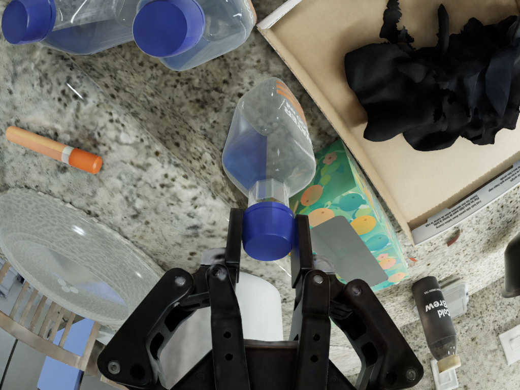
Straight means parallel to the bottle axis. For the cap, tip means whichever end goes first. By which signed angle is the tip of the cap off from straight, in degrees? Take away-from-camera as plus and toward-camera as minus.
-3°

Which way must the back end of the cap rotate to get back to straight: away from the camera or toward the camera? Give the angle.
Toward the camera, 3°
